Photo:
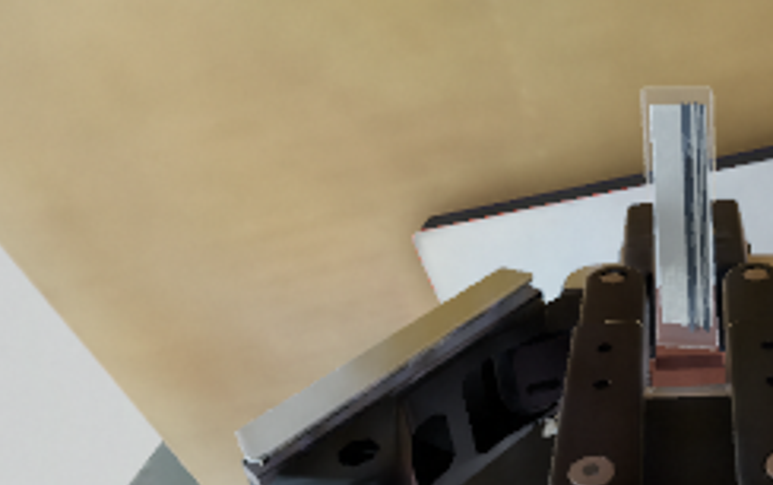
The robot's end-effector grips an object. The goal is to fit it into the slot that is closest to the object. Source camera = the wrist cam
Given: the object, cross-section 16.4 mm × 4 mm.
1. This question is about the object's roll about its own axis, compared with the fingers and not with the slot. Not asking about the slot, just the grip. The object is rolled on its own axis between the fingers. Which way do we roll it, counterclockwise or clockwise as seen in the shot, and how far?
Counterclockwise, 12°

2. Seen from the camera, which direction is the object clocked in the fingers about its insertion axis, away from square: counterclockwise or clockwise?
clockwise

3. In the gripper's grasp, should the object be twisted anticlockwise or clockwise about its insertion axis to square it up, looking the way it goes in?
Anticlockwise

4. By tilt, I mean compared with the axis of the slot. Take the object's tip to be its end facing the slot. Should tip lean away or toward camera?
away

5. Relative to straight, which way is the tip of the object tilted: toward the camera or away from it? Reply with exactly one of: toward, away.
toward

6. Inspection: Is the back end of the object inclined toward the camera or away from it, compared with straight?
The back end is inclined 7° away from the camera.

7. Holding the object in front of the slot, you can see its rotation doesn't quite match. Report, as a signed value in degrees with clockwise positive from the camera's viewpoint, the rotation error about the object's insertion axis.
+12 degrees

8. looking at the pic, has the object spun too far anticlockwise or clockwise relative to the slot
clockwise

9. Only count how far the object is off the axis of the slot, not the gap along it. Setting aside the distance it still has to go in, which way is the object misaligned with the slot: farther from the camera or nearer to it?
Farther

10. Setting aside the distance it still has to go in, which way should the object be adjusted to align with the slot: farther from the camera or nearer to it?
Nearer

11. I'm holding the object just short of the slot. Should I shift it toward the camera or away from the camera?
I should shift it toward the camera.
